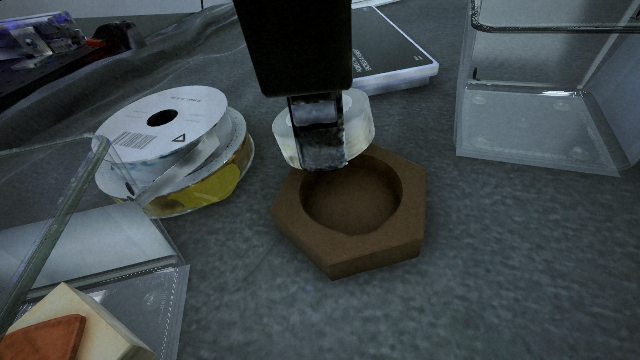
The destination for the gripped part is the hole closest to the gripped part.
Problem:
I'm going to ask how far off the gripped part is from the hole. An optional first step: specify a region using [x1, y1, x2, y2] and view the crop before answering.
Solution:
[200, 80, 420, 300]
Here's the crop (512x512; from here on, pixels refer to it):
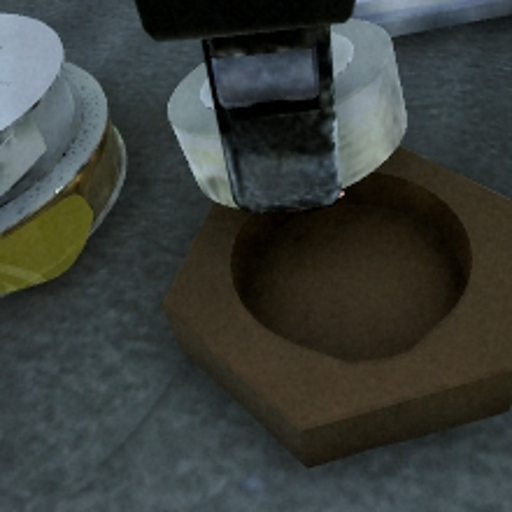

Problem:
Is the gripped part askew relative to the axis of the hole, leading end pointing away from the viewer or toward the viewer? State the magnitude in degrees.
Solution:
toward, 9°

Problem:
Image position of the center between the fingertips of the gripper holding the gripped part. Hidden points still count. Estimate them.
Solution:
(286, 141)

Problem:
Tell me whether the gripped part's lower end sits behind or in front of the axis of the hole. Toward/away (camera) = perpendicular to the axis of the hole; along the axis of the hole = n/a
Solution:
behind

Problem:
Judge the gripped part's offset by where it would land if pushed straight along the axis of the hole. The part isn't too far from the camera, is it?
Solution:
Yes, it is.

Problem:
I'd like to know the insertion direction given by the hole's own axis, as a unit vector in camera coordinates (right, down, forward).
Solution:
[0.12, 0.69, 0.72]

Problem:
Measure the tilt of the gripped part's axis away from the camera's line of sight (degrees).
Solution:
61°

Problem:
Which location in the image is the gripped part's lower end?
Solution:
(298, 144)

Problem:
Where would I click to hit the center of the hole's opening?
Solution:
(348, 253)
